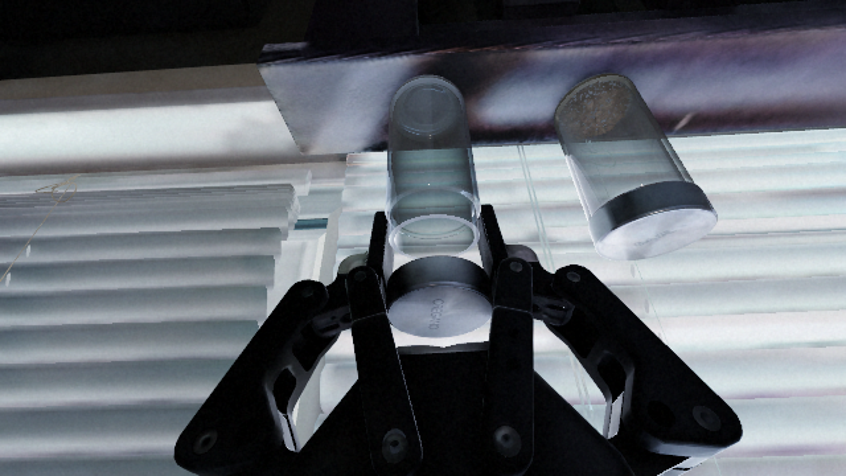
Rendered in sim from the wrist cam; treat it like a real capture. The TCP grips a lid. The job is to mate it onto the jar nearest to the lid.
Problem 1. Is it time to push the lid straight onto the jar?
Not yet. Swing the lid's tail end 11° farther from the camera, pivoting on its leading end. Move the lid 12.7 mm closer to the camera. Then guide it straight on.
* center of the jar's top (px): [434, 240]
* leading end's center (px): [438, 287]
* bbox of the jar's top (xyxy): [389, 214, 480, 260]
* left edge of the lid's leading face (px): [387, 289]
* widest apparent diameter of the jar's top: 91 px
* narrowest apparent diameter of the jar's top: 46 px
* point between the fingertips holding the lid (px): [434, 222]
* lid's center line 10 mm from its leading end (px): [439, 307]
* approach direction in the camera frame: [-0.03, -0.86, 0.52]
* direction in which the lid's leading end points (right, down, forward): [-0.02, -0.74, 0.67]
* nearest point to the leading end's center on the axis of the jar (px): [436, 275]
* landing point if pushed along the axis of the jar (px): [436, 254]
